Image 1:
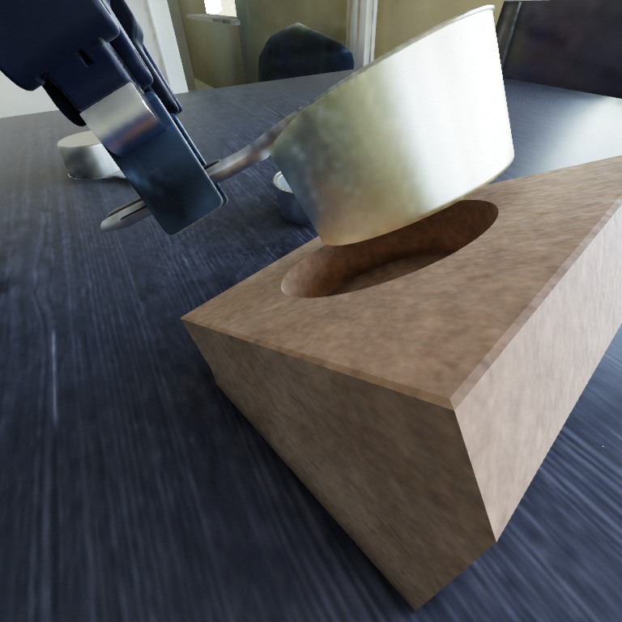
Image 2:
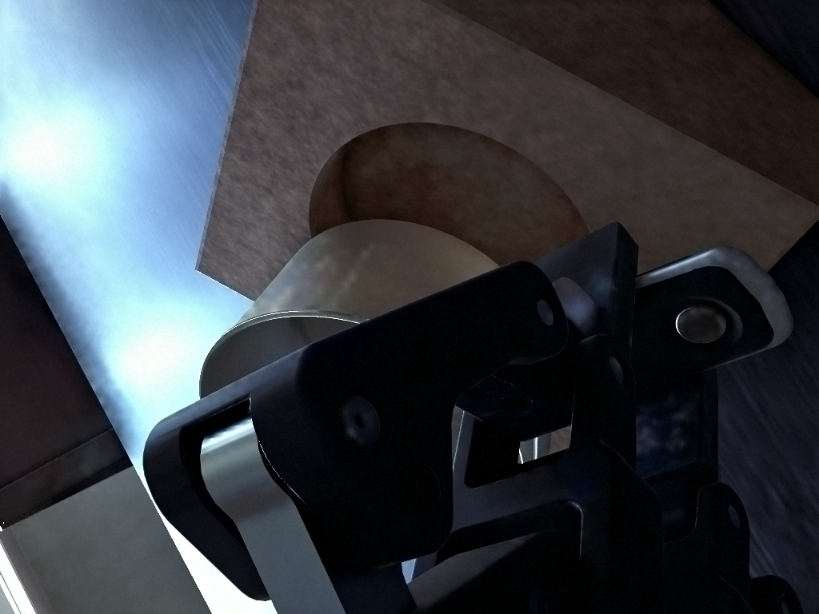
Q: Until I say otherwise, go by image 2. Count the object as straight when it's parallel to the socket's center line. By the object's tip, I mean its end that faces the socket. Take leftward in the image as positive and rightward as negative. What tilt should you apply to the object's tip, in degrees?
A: -3°
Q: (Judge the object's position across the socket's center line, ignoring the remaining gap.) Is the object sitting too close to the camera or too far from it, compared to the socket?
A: Too far
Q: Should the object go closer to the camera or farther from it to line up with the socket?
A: Closer
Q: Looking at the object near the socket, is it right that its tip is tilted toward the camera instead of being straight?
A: No
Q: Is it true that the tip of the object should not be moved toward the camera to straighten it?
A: No
